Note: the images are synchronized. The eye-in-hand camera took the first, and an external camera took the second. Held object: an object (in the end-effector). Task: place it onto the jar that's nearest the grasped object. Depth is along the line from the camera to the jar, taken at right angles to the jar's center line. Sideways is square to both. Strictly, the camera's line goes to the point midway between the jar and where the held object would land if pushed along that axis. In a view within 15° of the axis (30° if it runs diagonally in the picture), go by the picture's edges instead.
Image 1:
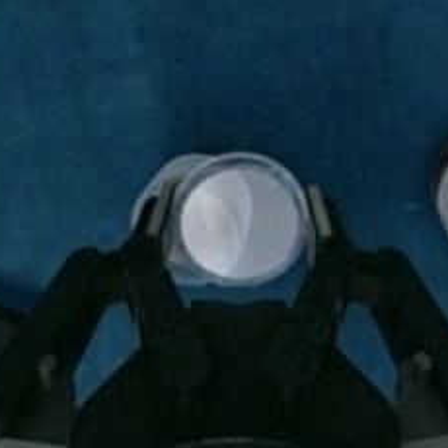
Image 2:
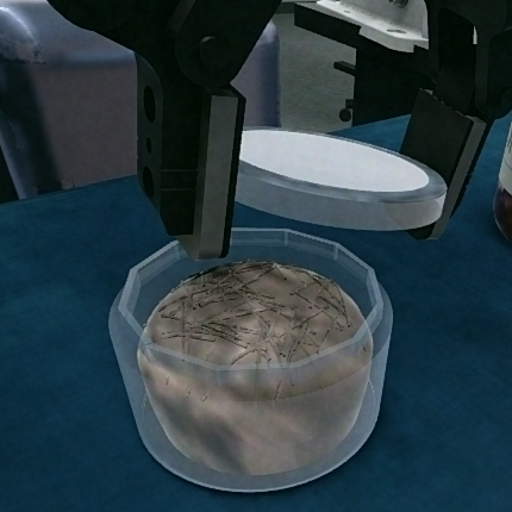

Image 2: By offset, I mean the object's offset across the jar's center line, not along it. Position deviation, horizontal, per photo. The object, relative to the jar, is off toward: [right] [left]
Right
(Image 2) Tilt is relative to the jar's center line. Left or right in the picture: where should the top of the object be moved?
Left
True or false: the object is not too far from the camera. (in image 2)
False
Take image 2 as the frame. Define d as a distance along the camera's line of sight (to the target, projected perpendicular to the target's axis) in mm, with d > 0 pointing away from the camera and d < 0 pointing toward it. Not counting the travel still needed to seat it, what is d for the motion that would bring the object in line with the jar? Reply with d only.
-32.8
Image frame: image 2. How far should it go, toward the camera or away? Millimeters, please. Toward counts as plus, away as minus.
+32.8 mm
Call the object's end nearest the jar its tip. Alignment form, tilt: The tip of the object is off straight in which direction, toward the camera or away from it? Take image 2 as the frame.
The tip is off straight by 8° toward the camera.
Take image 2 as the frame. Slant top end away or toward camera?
toward
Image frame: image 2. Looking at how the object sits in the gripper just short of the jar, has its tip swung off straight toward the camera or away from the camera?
Its tip has swung 8° toward the camera.
